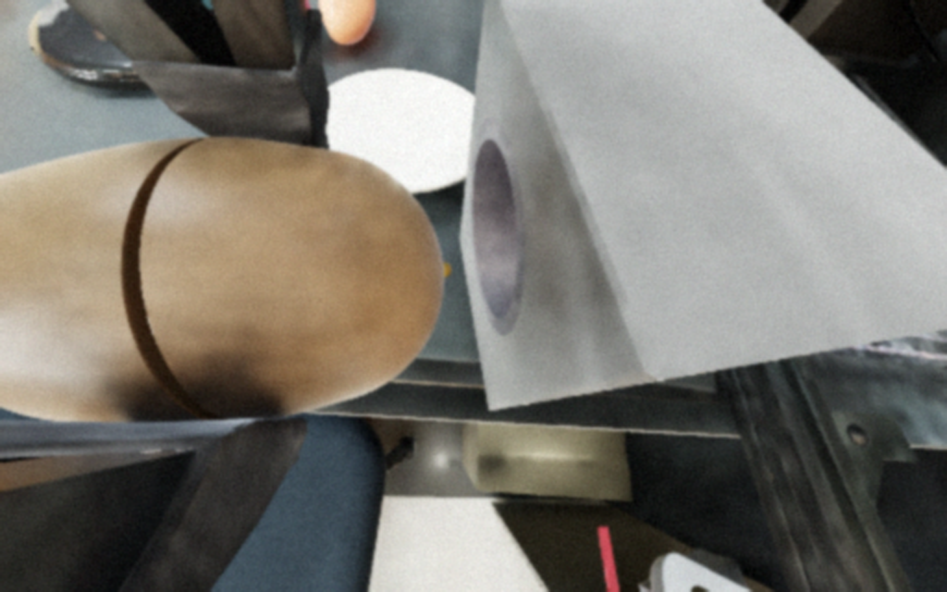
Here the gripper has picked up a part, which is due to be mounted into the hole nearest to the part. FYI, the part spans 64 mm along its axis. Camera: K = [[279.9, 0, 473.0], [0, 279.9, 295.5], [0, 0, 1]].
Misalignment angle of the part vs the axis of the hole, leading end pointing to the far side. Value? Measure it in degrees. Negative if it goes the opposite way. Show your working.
Leading end at x=451, y=269
50 mm back along its center line: x=152, y=289
If it were straight, that would be at x=147, y=297
The difference has a component of 6.1 px to the far side
At about 5.82 px/mm, that's 6.1 / 5.82 = 1.0 mm
Its back end leans asin(1.0 / 50) = 1° that way, so its leading end points to the near side
So: -1
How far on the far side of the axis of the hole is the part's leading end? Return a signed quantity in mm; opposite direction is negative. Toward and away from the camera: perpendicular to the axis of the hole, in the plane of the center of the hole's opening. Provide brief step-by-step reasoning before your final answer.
Leading end at x=451, y=269, hole at x=488, y=233
Gap along the axis ≈ 13.5 mm
Pushed straight in, it lands at x=518, y=263
Its miss has a component of 27.1 px to the near side
Scale that way ≈ 1.14 px/mm
Offset = 27.1 / 1.14 = 23.8 mm
So: -23.8
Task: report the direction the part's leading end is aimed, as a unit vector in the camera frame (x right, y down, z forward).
[0.99, -0.08, 0.14]
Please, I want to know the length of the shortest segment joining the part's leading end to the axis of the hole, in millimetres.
24.8 mm
